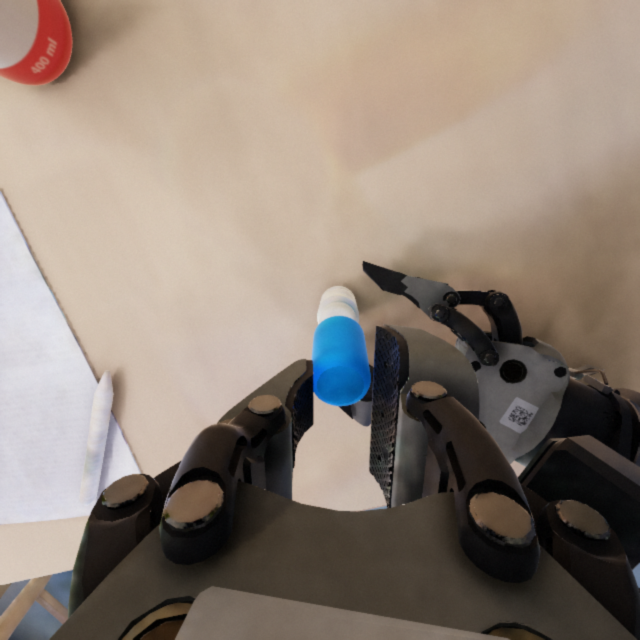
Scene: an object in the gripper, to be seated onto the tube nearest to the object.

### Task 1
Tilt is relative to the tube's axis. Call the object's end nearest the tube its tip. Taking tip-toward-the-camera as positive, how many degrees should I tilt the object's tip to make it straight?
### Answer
-12 degrees
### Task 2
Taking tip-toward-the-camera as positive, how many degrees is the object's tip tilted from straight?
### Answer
12 degrees
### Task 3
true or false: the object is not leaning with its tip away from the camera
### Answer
true
